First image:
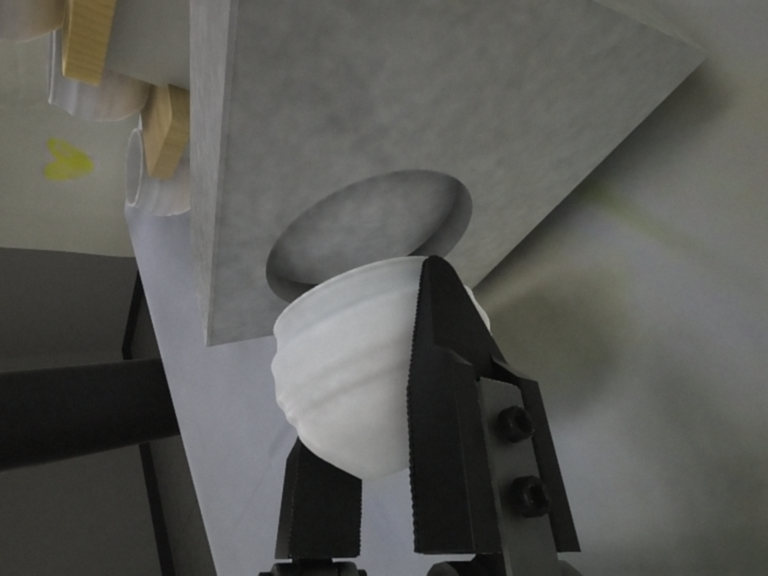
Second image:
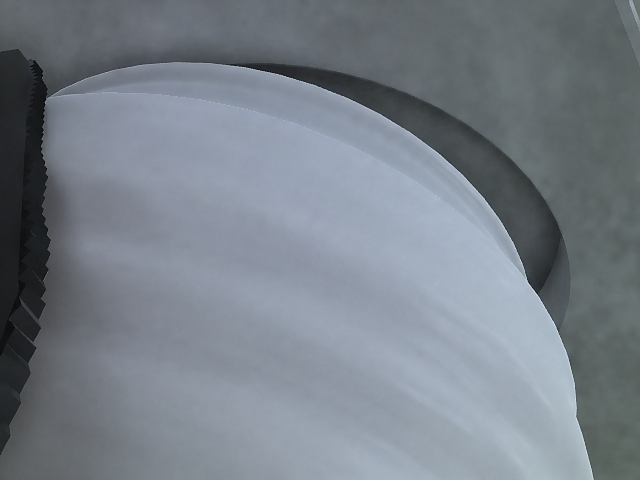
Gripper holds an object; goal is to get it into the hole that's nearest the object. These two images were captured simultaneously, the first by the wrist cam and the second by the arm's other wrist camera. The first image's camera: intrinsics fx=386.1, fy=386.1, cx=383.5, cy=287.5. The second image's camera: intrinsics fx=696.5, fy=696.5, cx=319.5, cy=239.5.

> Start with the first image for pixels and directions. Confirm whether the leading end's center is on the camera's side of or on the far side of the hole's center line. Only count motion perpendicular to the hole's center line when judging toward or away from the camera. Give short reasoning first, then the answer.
The first image: leading end at [363, 304], hole at [374, 252]
The second image: leading end at [250, 304], hole at [295, 293]
Let g be the gap along the axis, d the offset away from the first image's camera, and s the offset to the right in the first image
s ≈ -9.0 mm
In the first image it looks 12.7 mm out along the axis: 0.86 g + 0.5 d + 0.02 s = 12.7
In the second image it looks -4.2 mm across the axis (right is positive): -0.97 d - 0.24 s = -4.2
Solving: g = 11.2 mm, d = 6.6 mm
Final answer: Far side
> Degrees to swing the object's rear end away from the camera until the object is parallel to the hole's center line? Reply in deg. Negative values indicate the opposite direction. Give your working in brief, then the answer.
Leading end at [363, 304]
30 mm back along its center line: [401, 401]
If it were straight, that would be at [402, 400]
The difference has a component of 1.2 px away from the camera
At about 0.61 px/mm, that's 1.2 / 0.61 = 2.0 mm
Its rear end leans asin(2.0 / 30) = 4° that way, so its leading end points towards the camera
Final answer: -4
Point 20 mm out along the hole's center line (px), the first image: [400, 310]
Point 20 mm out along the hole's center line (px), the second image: [261, 442]
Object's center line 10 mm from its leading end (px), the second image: [219, 385]
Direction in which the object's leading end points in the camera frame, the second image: [0.20, -0.66, 0.72]
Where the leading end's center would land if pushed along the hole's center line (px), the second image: [272, 227]
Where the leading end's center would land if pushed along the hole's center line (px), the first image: [351, 273]
